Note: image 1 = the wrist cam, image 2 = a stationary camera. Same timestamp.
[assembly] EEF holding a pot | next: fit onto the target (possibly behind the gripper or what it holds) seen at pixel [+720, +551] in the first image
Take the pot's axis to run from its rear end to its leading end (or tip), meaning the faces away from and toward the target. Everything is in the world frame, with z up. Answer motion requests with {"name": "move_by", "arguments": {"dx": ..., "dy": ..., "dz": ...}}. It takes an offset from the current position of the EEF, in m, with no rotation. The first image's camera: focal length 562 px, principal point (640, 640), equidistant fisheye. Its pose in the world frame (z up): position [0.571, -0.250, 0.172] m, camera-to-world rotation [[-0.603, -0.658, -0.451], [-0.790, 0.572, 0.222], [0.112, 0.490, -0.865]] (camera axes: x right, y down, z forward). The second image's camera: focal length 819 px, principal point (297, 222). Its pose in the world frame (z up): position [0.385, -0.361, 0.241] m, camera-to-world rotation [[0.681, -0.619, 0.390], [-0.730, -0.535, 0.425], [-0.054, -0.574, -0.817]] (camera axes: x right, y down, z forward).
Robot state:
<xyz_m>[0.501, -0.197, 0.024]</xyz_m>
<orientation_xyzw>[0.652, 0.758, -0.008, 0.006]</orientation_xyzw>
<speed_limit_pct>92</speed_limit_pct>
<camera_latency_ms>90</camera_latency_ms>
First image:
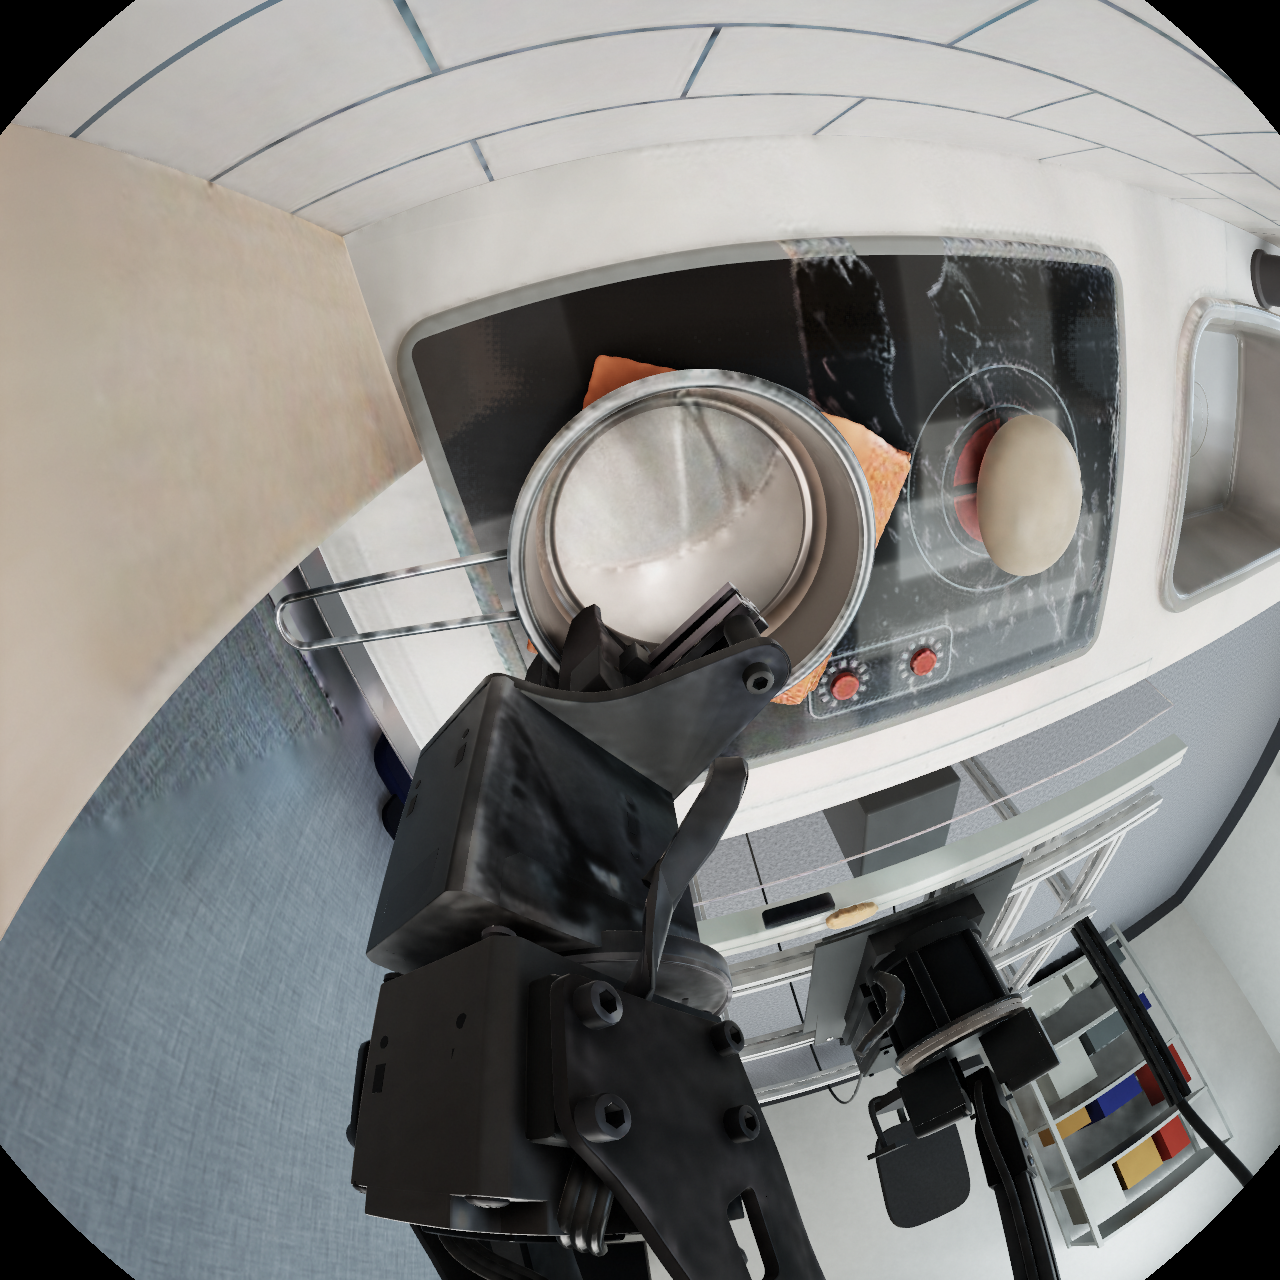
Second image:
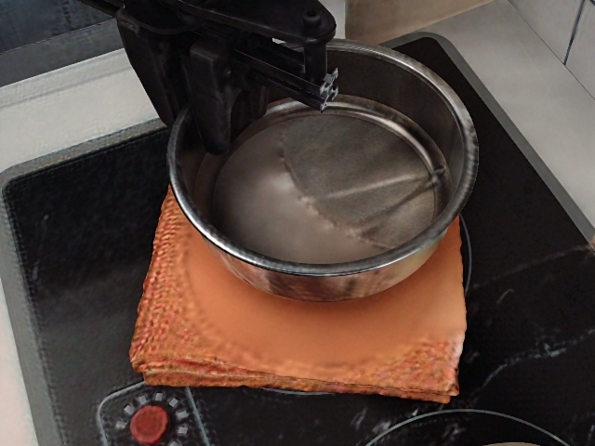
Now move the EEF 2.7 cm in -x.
{"name": "move_by", "arguments": {"dx": -0.027, "dy": 0.000, "dz": 0.000}}
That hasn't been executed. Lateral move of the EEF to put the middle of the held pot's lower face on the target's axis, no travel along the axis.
{"name": "move_by", "arguments": {"dx": -0.014, "dy": -0.005, "dz": 0.000}}
